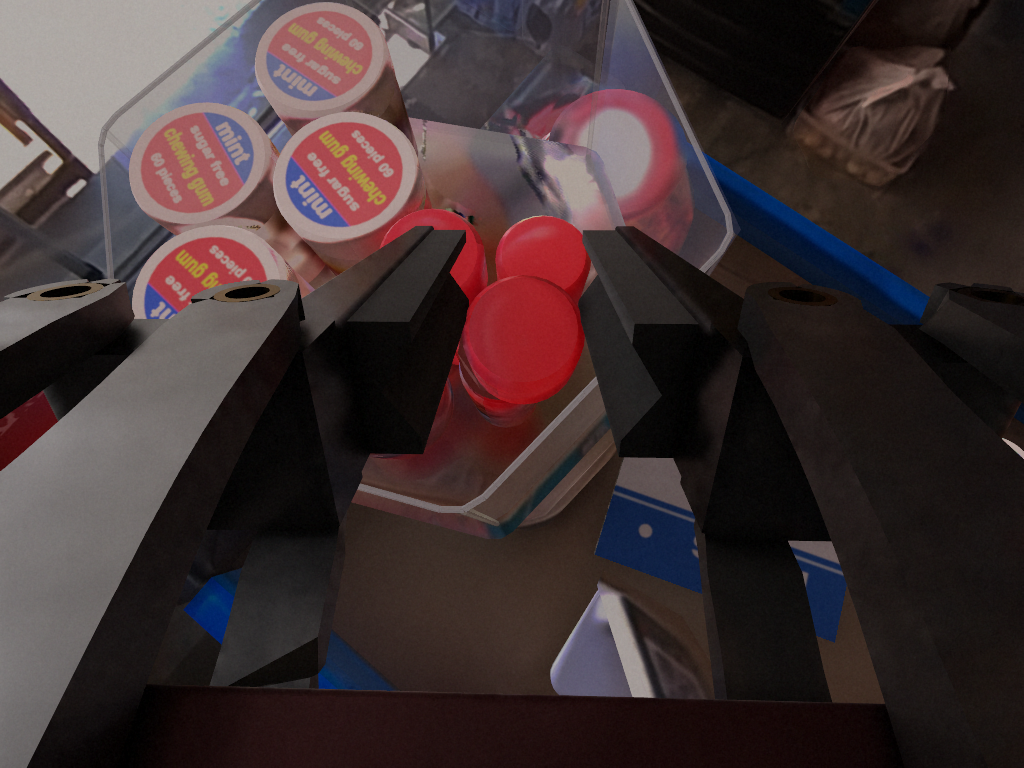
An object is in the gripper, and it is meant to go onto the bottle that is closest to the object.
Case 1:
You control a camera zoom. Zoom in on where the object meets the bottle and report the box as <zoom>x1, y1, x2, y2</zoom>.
<zoom>400, 250, 640, 490</zoom>
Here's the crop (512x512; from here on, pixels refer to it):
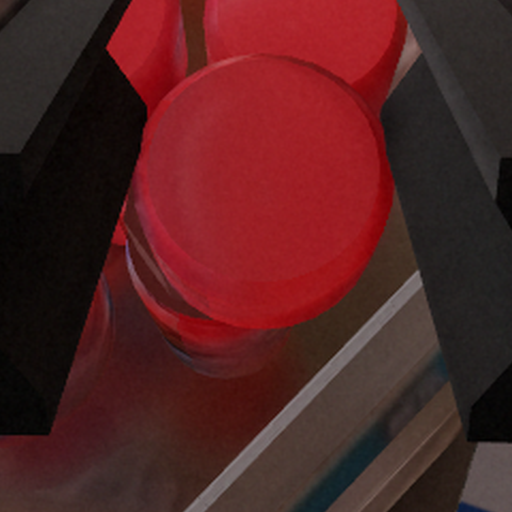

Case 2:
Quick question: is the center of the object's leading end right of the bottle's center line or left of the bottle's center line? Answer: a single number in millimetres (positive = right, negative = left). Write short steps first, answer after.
Lower end at (262, 216), bottle at (209, 200)
Gap along the axis ≈ 8.6 mm
Pushed straight on, it lands at (262, 232)
Its miss has a component of 50.1 px right
Scale that way ≈ 7.46 px/mm
Offset = 50.1 / 7.46 = 6.7 mm
=> 6.7

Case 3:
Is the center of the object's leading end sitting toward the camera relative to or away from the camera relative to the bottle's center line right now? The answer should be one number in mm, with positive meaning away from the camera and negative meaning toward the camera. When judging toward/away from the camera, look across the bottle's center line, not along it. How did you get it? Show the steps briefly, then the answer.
Lower end at (262, 216), bottle at (209, 200)
Gap along the axis ≈ 8.6 mm
Pushed straight on, it lands at (262, 232)
Its miss has a component of 35.7 px toward the camera
Scale that way ≈ 7.22 px/mm
Offset = 35.7 / 7.22 = 4.9 mm
=> -4.9
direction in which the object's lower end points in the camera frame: [0.02, 0.20, 0.98]
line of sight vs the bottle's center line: 16°
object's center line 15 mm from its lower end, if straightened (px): (263, 180)
